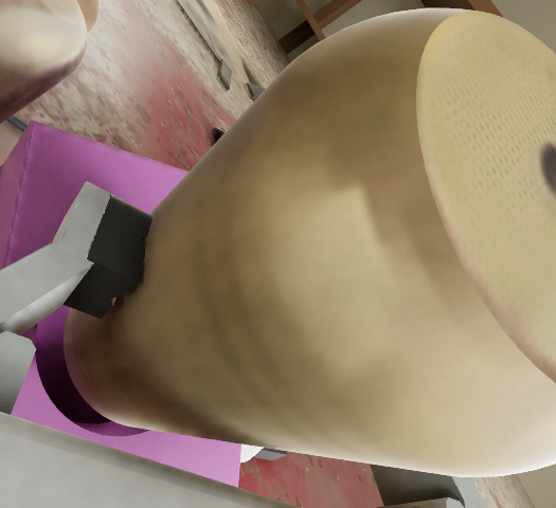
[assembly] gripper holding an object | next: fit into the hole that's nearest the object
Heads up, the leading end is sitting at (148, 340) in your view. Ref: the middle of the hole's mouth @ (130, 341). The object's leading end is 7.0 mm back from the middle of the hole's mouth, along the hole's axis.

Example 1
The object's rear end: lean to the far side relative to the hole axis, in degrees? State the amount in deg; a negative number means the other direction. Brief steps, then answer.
Leading end at (148, 340)
50 mm back along its center line: (220, 314)
If it were straight, that would be at (232, 343)
The difference has a component of 11.2 px to the near side
At about 3.28 px/mm, that's 11.2 / 3.28 = 3.4 mm
Its rear end leans asin(3.4 / 50) = 4° that way, so its leading end points to the far side
So: -4

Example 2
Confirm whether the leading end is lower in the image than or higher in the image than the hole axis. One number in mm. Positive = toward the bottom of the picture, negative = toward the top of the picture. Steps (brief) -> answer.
Leading end at (148, 340), hole at (130, 341)
Gap along the axis ≈ 7.0 mm
Pushed straight in, it lands at (139, 340)
Its miss has a component of 1.0 px toward the top of the picture
Scale that way ≈ 2.93 px/mm
Offset = 1.0 / 2.93 = 0.3 mm
So: -0.3

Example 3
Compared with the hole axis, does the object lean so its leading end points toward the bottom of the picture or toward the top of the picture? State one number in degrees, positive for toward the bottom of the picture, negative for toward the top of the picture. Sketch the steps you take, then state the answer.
Leading end at (148, 340)
50 mm back along its center line: (220, 314)
If it were straight, that would be at (232, 343)
The difference has a component of 27.9 px toward the top of the picture
At about 3.99 px/mm, that's 27.9 / 3.99 = 7.0 mm
Its rear end leans asin(7.0 / 50) = 8° that way, so its leading end points toward the bottom of the picture
So: 8

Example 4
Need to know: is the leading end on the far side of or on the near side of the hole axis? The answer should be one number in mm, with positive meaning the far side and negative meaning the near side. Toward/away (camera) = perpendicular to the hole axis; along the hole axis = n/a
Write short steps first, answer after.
Leading end at (148, 340), hole at (130, 341)
Gap along the axis ≈ 7.0 mm
Pushed straight in, it lands at (139, 340)
Its miss has a component of 9.1 px to the far side
Scale that way ≈ 2.67 px/mm
Offset = 9.1 / 2.67 = 3.4 mm
So: 3.4
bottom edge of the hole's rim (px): (124, 437)
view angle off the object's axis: 22 deg
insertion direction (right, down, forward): [-0.54, 0.13, 0.83]
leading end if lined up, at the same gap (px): (138, 341)
